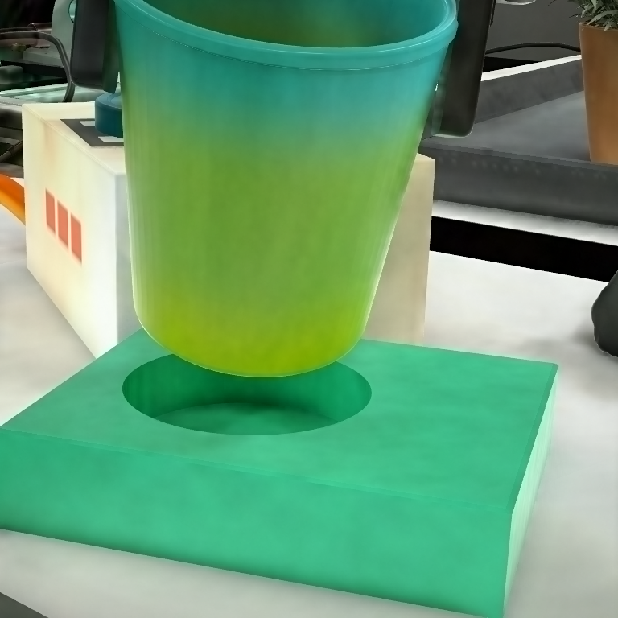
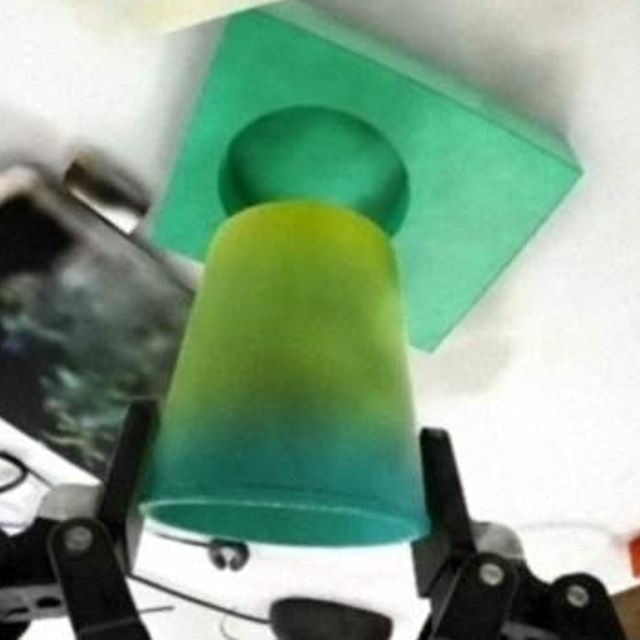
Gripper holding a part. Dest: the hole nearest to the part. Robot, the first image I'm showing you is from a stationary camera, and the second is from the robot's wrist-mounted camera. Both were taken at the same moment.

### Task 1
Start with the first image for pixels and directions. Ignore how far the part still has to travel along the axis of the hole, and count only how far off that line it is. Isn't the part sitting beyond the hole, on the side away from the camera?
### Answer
No

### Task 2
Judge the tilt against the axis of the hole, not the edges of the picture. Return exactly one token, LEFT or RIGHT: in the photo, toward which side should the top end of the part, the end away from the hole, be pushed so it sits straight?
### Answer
LEFT

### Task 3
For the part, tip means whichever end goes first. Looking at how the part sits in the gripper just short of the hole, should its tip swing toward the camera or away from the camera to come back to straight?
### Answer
Its tip should swing 16.4° toward the camera.

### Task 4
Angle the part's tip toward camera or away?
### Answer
toward

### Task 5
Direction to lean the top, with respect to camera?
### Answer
Away from the camera.
